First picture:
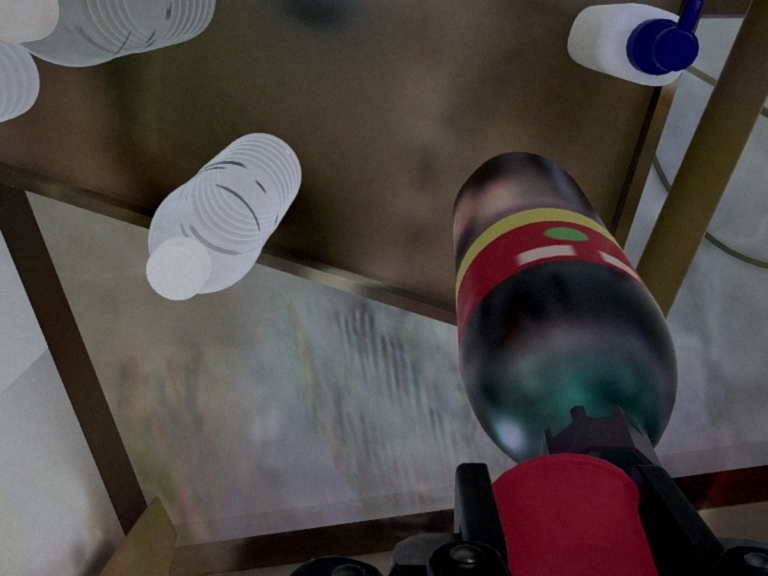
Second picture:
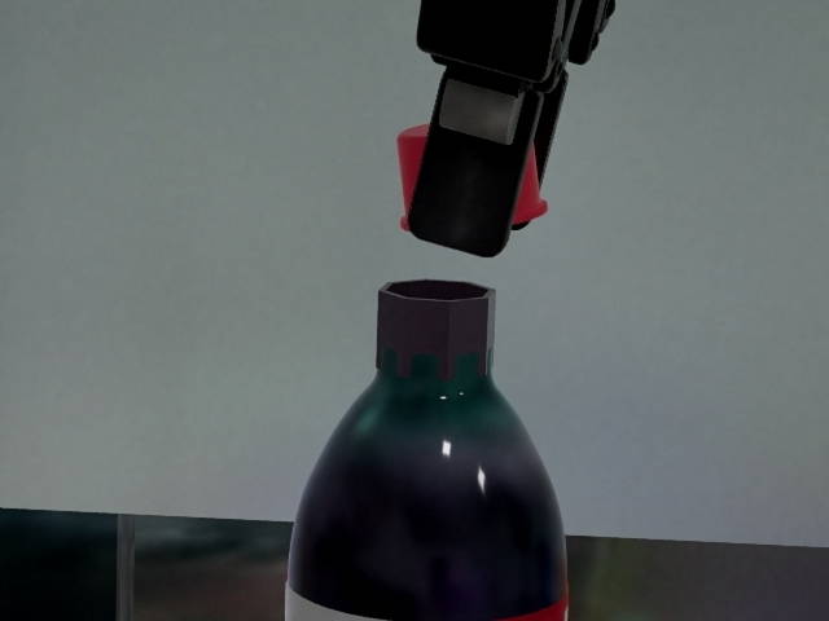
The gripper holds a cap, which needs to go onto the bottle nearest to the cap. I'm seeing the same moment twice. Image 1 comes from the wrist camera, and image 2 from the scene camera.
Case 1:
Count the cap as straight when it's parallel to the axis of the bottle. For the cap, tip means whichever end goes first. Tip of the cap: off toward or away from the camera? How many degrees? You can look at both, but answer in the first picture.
Toward, 8.9°

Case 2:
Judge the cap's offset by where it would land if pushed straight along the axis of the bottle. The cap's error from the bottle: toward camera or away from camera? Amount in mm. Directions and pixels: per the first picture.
Toward camera, 9 mm.

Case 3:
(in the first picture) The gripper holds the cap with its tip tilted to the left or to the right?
The tip is tilted to the right.

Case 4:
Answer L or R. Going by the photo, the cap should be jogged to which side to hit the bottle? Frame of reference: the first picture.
R

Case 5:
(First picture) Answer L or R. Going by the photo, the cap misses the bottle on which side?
L
